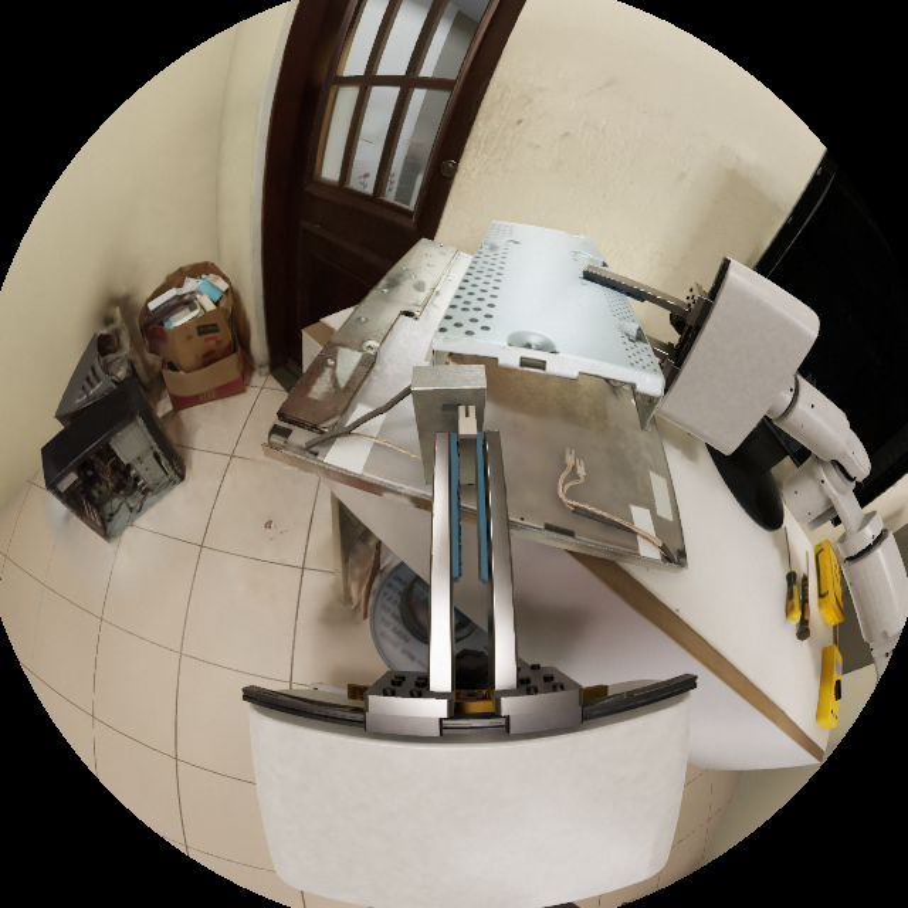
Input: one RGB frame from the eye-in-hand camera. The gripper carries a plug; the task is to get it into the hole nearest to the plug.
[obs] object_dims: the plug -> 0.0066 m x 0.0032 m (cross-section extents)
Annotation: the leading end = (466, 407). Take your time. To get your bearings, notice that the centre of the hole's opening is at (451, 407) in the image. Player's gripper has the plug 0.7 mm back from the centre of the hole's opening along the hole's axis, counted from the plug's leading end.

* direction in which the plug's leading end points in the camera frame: [-0.02, -0.87, 0.49]
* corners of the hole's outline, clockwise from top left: (441, 404), (461, 403), (461, 410), (441, 411)
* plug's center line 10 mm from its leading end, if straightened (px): (467, 427)

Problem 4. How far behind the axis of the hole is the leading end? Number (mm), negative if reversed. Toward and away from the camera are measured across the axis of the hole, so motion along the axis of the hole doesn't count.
-0.1

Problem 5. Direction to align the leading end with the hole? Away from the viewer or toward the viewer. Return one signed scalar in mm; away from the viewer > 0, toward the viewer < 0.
+0.1
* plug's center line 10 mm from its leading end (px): (467, 429)
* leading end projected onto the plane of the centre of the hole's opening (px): (466, 406)

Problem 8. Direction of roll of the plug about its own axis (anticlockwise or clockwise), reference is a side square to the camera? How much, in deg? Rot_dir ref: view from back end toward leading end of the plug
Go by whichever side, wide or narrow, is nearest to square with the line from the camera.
Hard to tell from this view: probably between 24 degrees clockwise and 5 degrees anticlockwise. A closer look or another angle would help.

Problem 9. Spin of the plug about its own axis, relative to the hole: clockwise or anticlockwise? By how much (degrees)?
Can't tell exactly from this view: somewhere between 21 degrees clockwise and 9 degrees anticlockwise. I'd look again from closer, or from another side.
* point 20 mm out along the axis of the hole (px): (452, 449)
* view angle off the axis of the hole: 47 degrees

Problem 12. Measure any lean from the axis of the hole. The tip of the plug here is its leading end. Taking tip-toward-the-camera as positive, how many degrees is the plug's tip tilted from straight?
6 degrees

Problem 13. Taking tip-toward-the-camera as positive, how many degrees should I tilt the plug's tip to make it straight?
-6 degrees

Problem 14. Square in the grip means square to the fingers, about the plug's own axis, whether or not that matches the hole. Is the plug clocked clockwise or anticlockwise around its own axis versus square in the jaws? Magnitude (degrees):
Unclear from this view: probably between 8 degrees clockwise and 21 degrees anticlockwise. A closer look or another angle would help.
